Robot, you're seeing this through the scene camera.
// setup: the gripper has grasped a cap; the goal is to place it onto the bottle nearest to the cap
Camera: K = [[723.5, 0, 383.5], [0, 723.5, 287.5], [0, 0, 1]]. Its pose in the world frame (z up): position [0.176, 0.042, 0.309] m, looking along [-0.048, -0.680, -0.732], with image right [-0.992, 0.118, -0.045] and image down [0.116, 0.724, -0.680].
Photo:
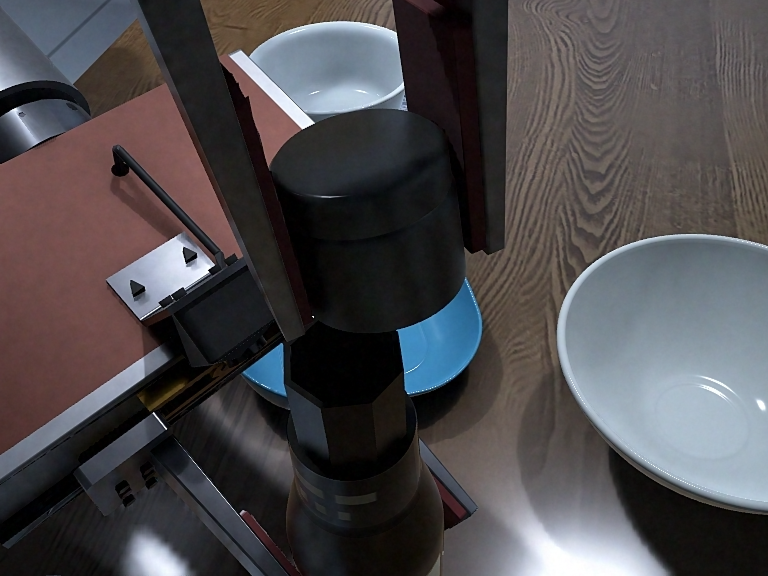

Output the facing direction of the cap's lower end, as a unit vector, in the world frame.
[-0.11, 0.14, -0.98]
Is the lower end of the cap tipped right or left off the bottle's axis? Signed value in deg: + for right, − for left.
6
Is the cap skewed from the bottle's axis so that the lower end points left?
No
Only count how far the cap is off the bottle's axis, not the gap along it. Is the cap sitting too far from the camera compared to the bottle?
Yes
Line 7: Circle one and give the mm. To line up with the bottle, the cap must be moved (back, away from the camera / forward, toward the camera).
Forward, toward the camera, 3 mm
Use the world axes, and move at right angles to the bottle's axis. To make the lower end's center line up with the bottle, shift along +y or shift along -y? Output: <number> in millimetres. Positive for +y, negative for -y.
3
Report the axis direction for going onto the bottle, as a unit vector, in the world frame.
[0.00, 0.00, -1.00]
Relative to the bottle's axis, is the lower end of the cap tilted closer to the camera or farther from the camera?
Closer
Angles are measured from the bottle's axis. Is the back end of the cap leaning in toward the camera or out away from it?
away
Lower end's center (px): [383, 275]
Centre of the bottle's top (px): [342, 356]
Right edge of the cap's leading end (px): [465, 259]
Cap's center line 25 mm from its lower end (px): [357, 158]
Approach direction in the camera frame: [0.04, 0.68, 0.73]
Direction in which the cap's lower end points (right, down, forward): [0.17, 0.76, 0.63]
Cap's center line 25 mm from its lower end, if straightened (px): [375, 167]
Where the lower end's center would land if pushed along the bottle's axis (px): [387, 340]
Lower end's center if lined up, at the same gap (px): [333, 292]
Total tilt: 10°
